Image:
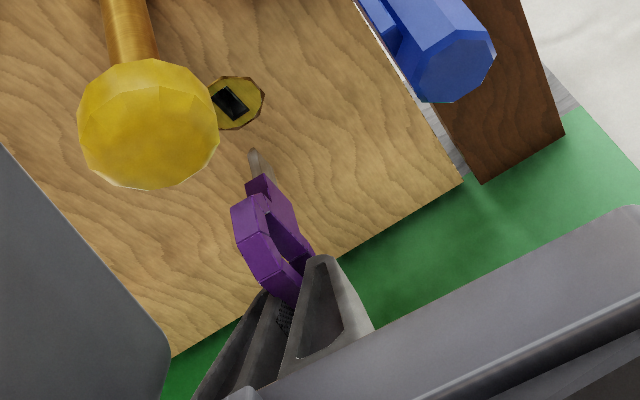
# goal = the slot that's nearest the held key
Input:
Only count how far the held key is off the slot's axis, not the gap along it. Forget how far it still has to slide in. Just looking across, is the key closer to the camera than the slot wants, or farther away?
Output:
farther away

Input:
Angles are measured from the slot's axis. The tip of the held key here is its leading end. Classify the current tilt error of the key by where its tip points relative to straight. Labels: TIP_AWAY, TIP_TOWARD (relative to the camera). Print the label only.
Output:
TIP_AWAY

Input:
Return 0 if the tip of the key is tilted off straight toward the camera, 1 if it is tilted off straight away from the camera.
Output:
1

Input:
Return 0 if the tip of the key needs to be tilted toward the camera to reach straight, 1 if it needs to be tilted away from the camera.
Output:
0

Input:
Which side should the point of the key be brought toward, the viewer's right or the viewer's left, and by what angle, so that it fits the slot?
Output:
The viewer's left, 4°

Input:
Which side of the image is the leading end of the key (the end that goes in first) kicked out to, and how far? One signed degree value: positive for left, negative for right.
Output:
-4°

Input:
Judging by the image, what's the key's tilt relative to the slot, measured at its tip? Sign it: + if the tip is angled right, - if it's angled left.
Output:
4°

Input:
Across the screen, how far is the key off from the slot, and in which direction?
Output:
3 mm to the right
